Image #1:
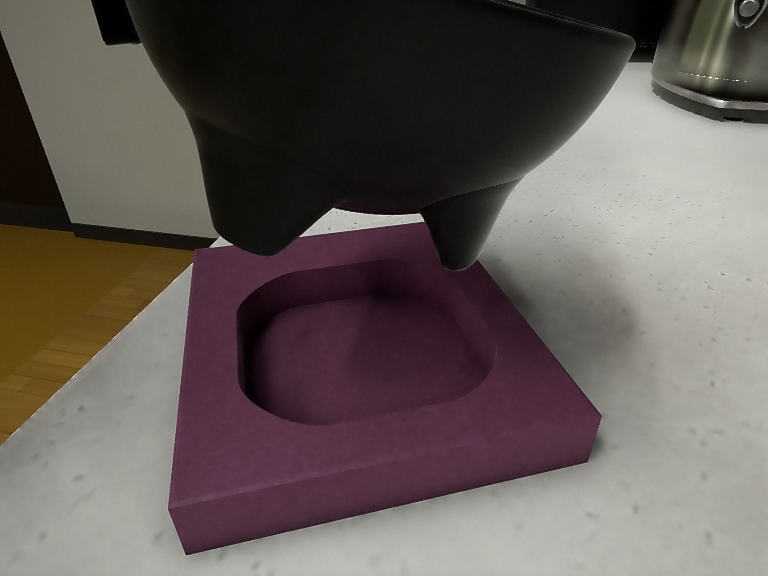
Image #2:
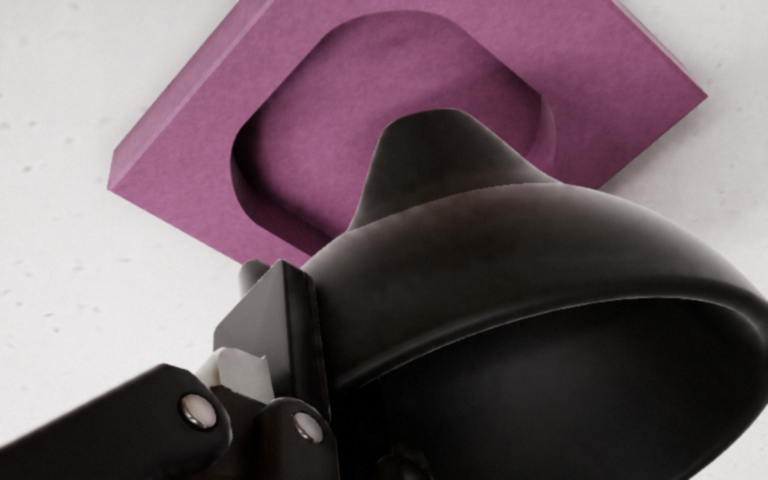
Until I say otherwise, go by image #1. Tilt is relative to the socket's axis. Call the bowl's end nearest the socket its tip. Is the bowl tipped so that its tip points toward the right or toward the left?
Its tip points toward the left.

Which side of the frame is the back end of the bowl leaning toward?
Right

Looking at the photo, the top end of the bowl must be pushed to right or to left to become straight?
left

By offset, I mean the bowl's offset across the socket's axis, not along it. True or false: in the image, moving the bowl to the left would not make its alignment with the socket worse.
False

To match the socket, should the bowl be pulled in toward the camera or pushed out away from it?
Pulled in

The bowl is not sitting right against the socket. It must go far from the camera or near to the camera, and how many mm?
Near to the camera, by 3 mm.

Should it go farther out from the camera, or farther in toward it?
Farther in toward the camera, 3 mm.
